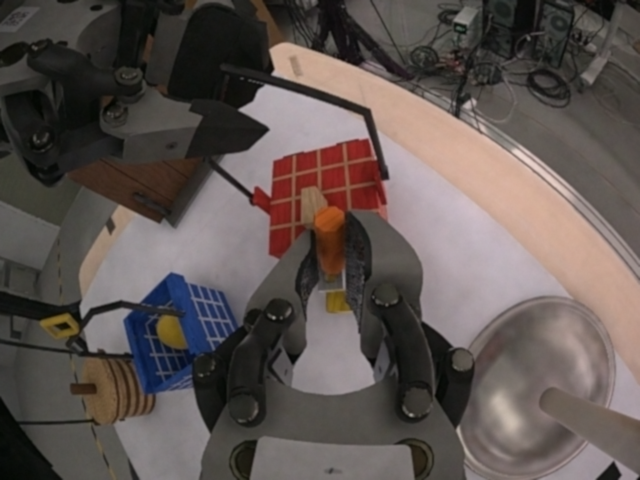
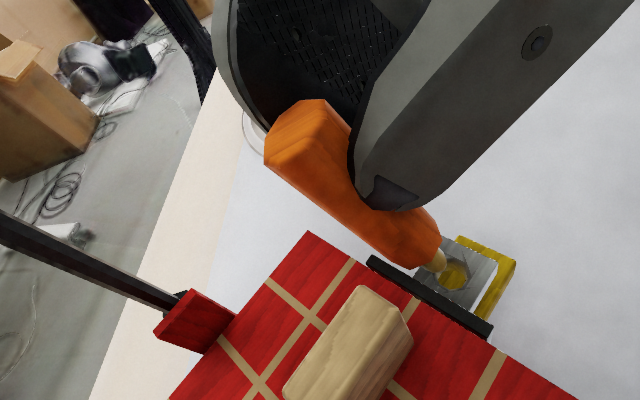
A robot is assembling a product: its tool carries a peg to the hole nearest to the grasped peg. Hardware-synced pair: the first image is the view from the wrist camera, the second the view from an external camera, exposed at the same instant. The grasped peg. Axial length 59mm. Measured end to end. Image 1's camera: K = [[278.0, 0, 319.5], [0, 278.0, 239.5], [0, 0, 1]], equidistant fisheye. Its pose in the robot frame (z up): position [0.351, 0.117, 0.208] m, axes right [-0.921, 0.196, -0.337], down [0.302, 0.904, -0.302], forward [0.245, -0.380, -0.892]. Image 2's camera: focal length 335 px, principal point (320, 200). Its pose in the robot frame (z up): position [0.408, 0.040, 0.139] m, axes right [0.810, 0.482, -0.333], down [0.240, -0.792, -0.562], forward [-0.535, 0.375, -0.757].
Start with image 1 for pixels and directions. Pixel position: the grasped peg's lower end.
(334, 274)
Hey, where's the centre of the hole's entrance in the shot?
(329, 275)
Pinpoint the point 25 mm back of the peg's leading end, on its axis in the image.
(332, 255)
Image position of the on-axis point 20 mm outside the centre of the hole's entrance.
(318, 268)
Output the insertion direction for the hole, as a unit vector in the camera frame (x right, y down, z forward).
[0.34, 0.30, 0.89]
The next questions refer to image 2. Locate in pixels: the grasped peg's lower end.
(440, 266)
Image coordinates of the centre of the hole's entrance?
(451, 274)
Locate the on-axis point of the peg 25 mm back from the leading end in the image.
(394, 224)
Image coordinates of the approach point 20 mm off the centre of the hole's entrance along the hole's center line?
(447, 237)
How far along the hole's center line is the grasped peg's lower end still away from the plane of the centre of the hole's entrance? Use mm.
1.2 mm
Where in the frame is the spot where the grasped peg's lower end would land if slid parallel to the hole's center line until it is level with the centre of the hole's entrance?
(440, 268)
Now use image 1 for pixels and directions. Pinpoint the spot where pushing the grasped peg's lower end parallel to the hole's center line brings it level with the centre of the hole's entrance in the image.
(334, 274)
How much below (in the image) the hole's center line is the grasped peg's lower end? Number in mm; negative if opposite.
-0.1
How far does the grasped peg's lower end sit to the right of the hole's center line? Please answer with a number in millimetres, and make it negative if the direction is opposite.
3.0
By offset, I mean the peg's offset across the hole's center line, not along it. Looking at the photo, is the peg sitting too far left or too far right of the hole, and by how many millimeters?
Too far right, 3.0 mm
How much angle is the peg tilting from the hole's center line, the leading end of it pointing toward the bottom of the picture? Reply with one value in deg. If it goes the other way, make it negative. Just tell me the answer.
12
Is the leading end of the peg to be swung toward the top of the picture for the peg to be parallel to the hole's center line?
Yes
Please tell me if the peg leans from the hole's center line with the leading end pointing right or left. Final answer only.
Left
